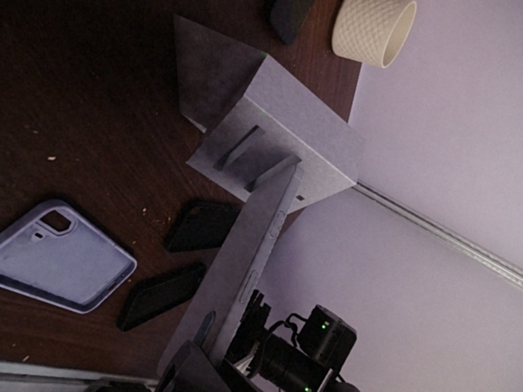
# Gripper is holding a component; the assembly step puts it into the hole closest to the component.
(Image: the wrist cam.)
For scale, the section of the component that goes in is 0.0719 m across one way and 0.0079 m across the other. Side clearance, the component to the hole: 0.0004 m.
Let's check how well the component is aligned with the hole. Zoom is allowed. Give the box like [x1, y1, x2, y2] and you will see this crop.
[120, 100, 410, 390]
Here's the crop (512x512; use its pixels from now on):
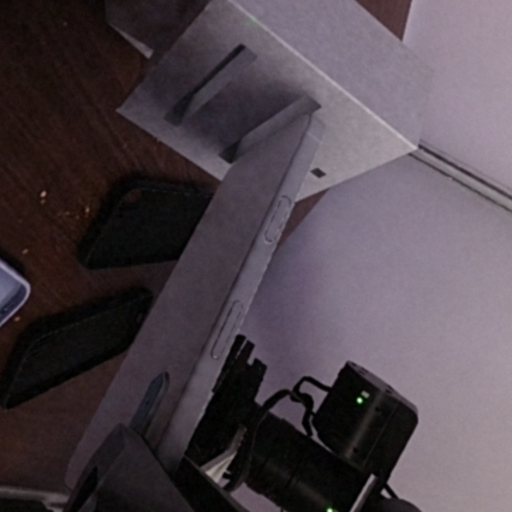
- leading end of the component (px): (277, 140)
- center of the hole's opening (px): (263, 133)
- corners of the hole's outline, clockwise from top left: (216, 155), (306, 93), (323, 106), (230, 164)
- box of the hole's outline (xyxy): [216, 93, 323, 164]
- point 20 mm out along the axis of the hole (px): (248, 169)
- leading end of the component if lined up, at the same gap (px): (261, 138)
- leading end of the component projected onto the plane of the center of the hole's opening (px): (279, 134)
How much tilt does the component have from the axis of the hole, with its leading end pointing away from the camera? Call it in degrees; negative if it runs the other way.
0
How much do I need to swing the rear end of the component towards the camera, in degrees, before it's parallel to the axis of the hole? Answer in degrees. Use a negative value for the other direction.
0
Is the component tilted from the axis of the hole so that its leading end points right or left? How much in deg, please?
4° right
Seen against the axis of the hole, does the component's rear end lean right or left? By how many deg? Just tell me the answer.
4° left
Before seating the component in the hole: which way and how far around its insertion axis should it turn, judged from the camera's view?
clockwise 2°
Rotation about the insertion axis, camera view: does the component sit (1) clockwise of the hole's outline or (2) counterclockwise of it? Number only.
2
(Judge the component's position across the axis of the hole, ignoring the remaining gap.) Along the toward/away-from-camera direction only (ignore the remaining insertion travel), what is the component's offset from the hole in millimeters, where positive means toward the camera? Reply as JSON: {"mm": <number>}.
{"mm": 3.6}
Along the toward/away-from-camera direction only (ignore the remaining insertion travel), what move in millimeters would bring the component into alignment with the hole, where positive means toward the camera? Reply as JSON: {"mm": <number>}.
{"mm": -3.6}
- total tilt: 4°
